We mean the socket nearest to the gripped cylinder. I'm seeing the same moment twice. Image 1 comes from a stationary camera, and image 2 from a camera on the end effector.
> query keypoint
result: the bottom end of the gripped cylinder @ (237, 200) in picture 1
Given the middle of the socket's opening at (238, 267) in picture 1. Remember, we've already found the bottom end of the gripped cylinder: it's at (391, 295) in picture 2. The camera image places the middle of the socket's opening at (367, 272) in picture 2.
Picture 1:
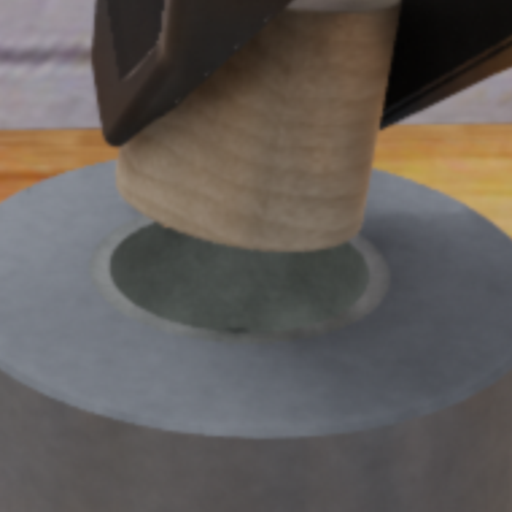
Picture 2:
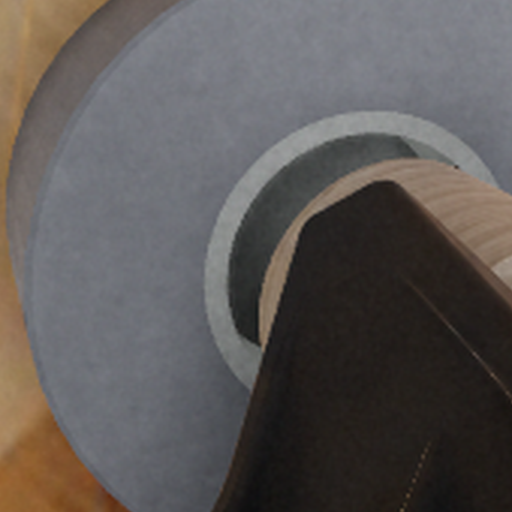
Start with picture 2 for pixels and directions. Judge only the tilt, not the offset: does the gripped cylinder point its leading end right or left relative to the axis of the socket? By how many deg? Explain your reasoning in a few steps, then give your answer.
Leading end at (391, 295)
10 mm back along its center line: (438, 328)
If it were straight, that would be at (425, 322)
The difference has a component of 13.4 px right
At about 9.36 px/mm, that's 13.4 / 9.36 = 1.4 mm
Its back end leans asin(1.4 / 10) = 8° that way, so its leading end points left
Answer: 8° left
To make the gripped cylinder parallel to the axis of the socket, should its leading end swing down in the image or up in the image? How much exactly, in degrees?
5° down
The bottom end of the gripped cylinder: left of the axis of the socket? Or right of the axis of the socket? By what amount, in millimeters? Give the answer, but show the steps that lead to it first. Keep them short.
Leading end at (391, 295), socket at (367, 272)
Gap along the axis ≈ 9.2 mm
Pushed straight in, it lands at (364, 273)
Its miss has a component of 3.5 px left
Scale that way ≈ 8.38 px/mm
Offset = 3.5 / 8.38 = 0.4 mm
Answer: 0.4 mm left
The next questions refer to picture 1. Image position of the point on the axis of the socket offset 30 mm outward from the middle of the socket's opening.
(238, 39)
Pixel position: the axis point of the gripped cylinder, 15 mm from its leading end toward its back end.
(256, 84)
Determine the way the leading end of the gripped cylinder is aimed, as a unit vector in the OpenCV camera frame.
[-0.13, 0.97, 0.19]
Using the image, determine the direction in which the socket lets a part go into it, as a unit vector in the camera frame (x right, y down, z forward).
[0.03, 0.97, 0.25]
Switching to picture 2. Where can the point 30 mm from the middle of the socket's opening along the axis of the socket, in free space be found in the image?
(472, 355)
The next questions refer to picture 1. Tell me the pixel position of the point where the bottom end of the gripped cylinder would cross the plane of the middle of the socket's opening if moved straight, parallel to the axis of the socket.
(236, 268)
